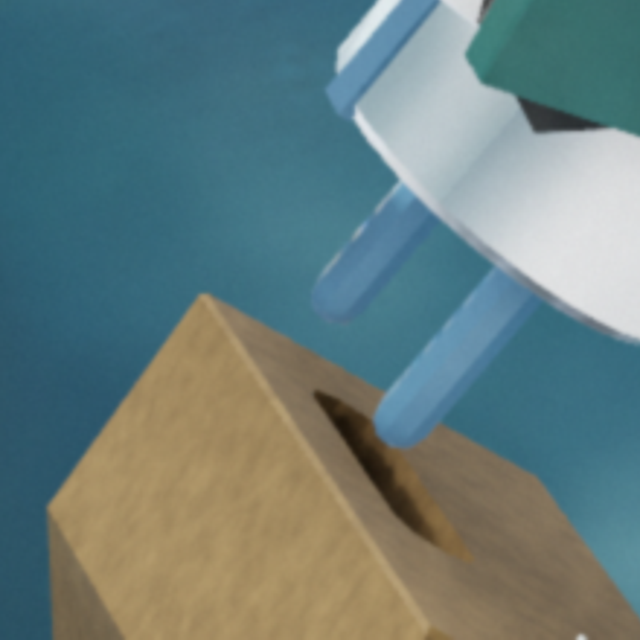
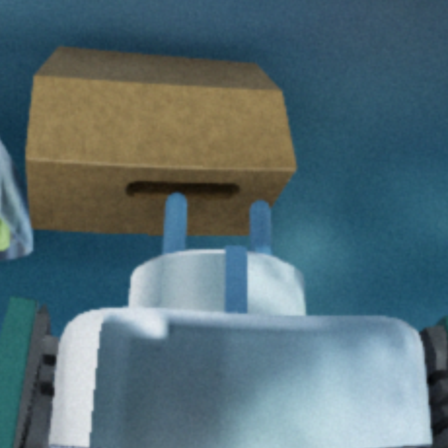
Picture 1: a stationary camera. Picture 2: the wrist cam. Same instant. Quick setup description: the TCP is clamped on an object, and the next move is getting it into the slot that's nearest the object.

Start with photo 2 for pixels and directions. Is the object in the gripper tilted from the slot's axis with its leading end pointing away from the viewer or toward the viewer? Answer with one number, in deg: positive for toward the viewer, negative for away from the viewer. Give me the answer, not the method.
0
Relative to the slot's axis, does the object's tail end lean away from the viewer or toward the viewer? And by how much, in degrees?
0°
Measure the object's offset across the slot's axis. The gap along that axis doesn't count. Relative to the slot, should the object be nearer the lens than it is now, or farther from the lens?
Farther
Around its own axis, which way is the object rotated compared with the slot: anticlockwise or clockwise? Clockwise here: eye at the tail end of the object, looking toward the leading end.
Anticlockwise
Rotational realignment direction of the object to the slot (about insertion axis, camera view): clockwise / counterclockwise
clockwise
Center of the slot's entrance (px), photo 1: (392, 475)
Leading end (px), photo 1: (353, 376)
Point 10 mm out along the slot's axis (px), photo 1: (463, 376)
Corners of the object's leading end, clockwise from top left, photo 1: (297, 292), (336, 315), (411, 462), (371, 439)
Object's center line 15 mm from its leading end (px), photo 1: (470, 239)
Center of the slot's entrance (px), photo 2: (183, 191)
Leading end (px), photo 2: (218, 198)
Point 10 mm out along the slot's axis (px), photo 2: (186, 230)
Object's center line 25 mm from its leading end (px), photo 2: (217, 304)
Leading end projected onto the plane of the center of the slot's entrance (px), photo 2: (217, 183)
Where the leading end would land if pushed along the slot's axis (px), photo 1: (326, 414)
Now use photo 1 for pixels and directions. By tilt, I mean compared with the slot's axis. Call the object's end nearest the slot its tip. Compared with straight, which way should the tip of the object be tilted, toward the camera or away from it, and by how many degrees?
Toward the camera, 4°
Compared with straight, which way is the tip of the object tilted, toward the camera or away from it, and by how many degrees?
Away from the camera, 4°
